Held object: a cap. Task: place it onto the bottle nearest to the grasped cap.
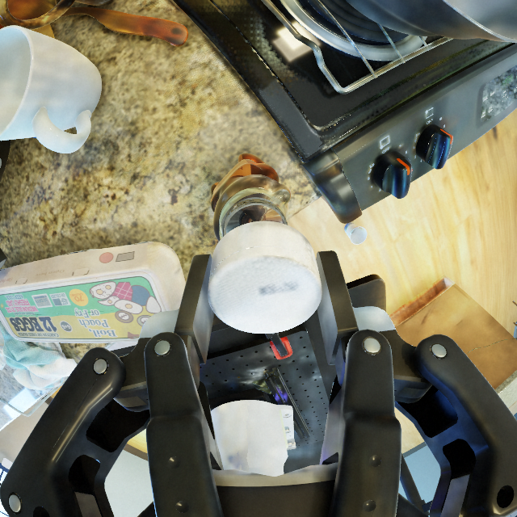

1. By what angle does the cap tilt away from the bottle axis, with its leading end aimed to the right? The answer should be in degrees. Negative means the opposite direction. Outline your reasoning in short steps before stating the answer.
Leading end at (263,265)
10 mm back along its center line: (264,283)
If it were straight, that would be at (266,278)
The difference has a component of 3.3 px to the left
At about 2.75 px/mm, that's 3.3 / 2.75 = 1.2 mm
Its tail end leans asin(1.2 / 10) = 7° that way, so its leading end points to the right
Answer: 7

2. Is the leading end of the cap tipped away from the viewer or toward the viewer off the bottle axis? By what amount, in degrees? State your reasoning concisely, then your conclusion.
Leading end at (263,265)
10 mm back along its center line: (264,283)
If it were straight, that would be at (266,278)
The difference has a component of 4.3 px away from the viewer
At about 2.34 px/mm, that's 4.3 / 2.34 = 1.8 mm
Its tail end leans asin(1.8 / 10) = 10° that way, so its leading end points toward the viewer
Answer: toward, 10°
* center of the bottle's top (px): (256,234)
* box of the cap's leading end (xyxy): [212, 220, 314, 301]
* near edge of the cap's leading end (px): (251,221)
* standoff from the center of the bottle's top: 33.5 mm
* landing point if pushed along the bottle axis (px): (256,235)
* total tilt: 13°
